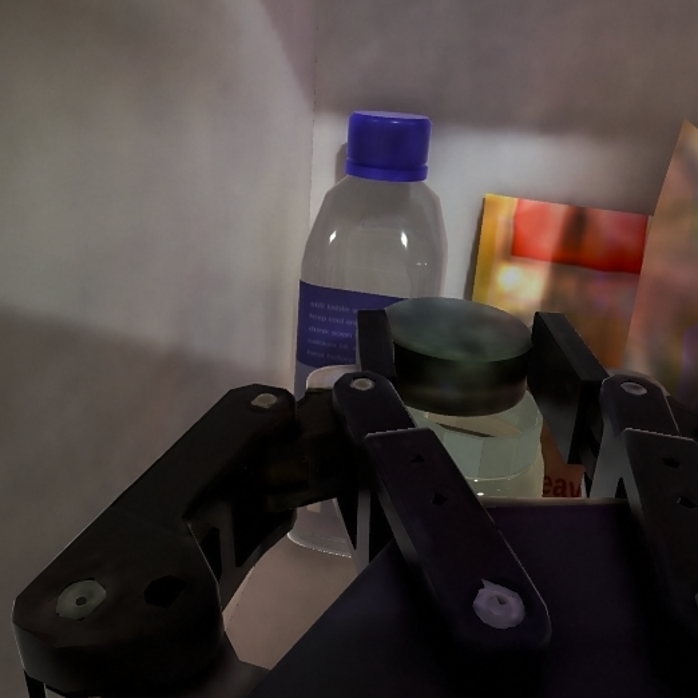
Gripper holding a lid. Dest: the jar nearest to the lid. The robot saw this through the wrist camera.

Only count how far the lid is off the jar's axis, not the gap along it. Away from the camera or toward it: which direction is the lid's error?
Away from the camera.
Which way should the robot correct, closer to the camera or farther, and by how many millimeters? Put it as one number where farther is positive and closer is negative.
-1.2 mm
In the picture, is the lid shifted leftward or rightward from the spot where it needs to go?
It's shifted leftward.
